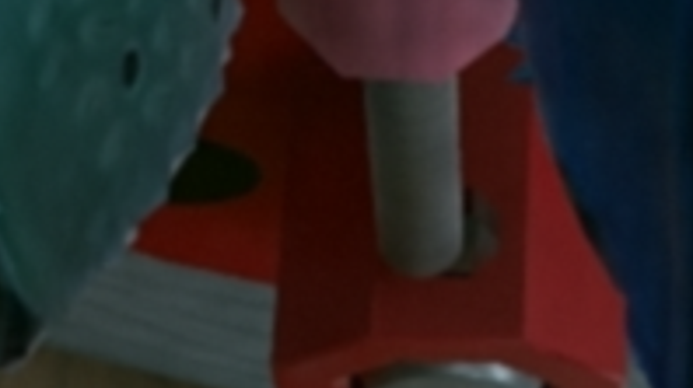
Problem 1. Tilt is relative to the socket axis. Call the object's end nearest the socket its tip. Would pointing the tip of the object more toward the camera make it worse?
Yes
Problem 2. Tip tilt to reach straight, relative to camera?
5.7° away from the camera.
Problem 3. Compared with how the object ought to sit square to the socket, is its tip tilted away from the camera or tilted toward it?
Toward it
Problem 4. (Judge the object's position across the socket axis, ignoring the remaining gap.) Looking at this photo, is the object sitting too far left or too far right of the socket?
It's sitting too far left.
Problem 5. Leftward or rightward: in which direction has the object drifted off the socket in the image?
Leftward
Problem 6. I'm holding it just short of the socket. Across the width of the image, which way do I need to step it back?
To the right.
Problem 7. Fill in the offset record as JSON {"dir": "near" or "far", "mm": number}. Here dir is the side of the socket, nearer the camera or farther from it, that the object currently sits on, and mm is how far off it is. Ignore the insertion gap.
{"dir": "near", "mm": 2}
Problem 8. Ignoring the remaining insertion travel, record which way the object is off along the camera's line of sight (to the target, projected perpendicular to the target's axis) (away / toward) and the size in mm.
Toward, 2 mm
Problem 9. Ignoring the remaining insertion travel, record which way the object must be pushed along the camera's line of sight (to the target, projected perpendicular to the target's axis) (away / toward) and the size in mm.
Away, 2 mm
